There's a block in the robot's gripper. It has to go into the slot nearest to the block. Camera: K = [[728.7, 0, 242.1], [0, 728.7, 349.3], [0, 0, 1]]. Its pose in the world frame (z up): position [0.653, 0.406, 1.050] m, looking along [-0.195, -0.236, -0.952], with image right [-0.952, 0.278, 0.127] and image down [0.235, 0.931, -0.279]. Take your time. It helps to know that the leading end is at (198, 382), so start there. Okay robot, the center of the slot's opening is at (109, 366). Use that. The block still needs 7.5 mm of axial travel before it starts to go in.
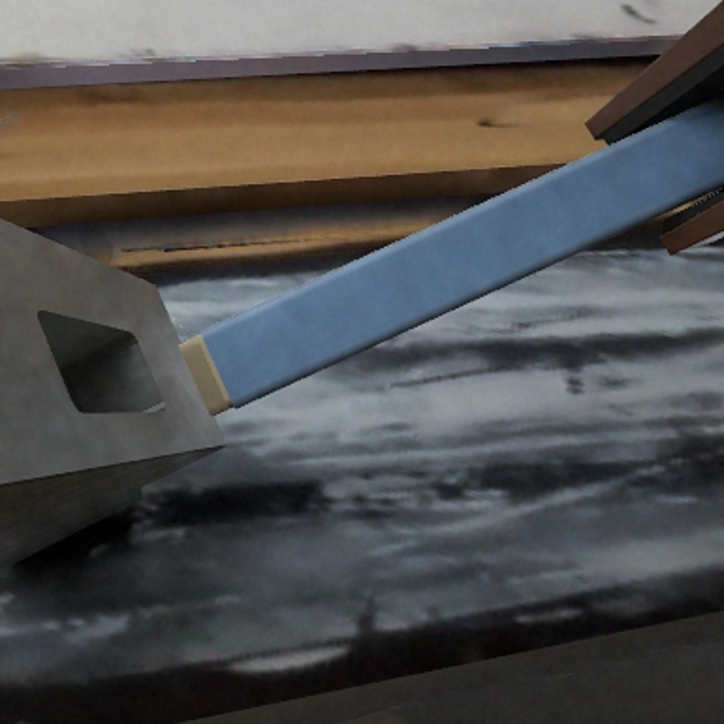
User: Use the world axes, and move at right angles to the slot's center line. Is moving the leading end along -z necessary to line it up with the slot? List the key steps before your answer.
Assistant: Move toward the bottom of the picture ≈ -10.9 mm, along [-0.23, 0.95, -0.21]
Move to the far side ≈ -22.3 mm, along [-0.38, -0.29, -0.88]
z: -10.9 × -0.21 + -22.3 × -0.88 = 21.9 mm
Final answer: No
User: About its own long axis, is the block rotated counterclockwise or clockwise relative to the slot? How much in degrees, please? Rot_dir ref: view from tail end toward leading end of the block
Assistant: Counterclockwise, 7°
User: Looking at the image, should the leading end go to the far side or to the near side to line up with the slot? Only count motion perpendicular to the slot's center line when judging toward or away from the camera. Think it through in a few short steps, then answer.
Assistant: Leading end at (198, 382), slot at (109, 366)
Gap along the axis ≈ 7.5 mm
Pushed straight in, it lands at (168, 397)
Its miss has a component of 37.9 px to the far side
Scale that way ≈ 1.7 px/mm
Offset = 37.9 / 1.7 = 22.3 mm
Final answer: Near side
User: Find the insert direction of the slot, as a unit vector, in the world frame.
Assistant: [0.90, 0.12, -0.43]
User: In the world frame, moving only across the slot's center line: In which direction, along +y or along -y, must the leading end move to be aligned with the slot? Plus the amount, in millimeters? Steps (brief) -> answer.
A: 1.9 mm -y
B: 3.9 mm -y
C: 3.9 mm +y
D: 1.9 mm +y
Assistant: Move toward the bottom of the picture ≈ -10.9 mm, along [-0.23, 0.95, -0.21]
Move to the far side ≈ -22.3 mm, along [-0.38, -0.29, -0.88]
y: -10.9 × 0.95 + -22.3 × -0.29 = -3.9 mm
Final answer: B
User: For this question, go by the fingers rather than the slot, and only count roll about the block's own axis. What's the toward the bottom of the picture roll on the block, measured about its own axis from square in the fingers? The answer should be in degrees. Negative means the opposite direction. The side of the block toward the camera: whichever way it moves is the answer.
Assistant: 9
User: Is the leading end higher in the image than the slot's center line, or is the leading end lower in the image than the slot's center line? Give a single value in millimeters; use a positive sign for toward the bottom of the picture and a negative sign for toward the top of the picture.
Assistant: 10.9
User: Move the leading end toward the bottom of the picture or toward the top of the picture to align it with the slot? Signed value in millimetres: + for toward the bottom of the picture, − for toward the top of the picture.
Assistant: -10.9
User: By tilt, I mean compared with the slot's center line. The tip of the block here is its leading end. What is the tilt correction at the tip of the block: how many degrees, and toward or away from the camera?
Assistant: 13° away from the camera
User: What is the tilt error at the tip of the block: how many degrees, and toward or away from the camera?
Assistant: 13° toward the camera
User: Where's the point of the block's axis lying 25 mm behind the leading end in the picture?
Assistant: (304, 334)
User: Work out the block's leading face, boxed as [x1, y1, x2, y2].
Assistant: [177, 344, 216, 417]
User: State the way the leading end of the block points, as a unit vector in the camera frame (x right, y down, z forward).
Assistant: [-0.91, 0.41, -0.03]
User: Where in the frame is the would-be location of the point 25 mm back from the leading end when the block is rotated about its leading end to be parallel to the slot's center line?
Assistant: (302, 329)
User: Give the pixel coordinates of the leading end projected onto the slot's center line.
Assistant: (143, 348)
